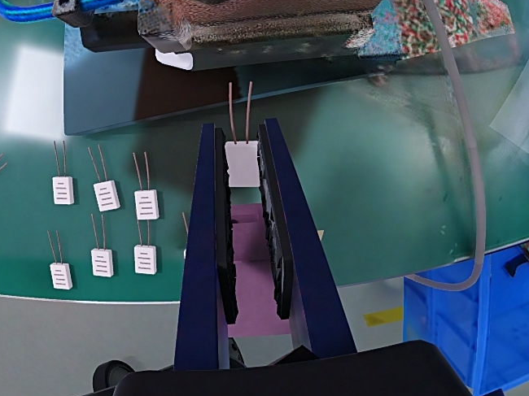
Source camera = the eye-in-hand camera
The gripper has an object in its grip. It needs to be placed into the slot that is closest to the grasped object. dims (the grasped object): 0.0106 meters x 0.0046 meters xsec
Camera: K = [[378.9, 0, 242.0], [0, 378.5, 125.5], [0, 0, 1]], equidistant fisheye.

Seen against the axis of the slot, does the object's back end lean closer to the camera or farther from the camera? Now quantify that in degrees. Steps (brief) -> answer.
Leading end at [244, 184]
30 mm back along its center line: [237, 96]
If it were straight, that would be at [236, 95]
The difference has a component of 0.6 px closer to the camera
At about 0.84 px/mm, that's 0.6 / 0.84 = 0.7 mm
Its back end leans asin(0.7 / 30) = 1° that way, so its leading end points farther from the camera
=> 1 degree closer
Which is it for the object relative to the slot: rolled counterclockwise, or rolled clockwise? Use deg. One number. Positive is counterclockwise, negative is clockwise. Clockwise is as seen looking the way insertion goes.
-6
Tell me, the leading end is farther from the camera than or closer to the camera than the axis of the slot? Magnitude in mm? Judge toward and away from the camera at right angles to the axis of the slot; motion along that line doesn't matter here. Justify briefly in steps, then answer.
Leading end at [244, 184], slot at [243, 218]
Gap along the axis ≈ 16.6 mm
Pushed straight in, it lands at [248, 225]
Its miss has a component of 7.3 px closer to the camera
Scale that way ≈ 1.55 px/mm
Offset = 7.3 / 1.55 = 4.7 mm
=> 4.7 mm closer
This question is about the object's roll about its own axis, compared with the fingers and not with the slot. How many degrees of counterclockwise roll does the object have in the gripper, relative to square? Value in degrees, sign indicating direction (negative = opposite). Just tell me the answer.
-10
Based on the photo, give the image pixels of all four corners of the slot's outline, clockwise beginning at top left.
[227, 215], [258, 213], [259, 221], [226, 223]
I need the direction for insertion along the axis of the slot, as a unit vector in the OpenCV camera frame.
[0.08, 0.94, 0.33]
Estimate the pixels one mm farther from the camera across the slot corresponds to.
1.5
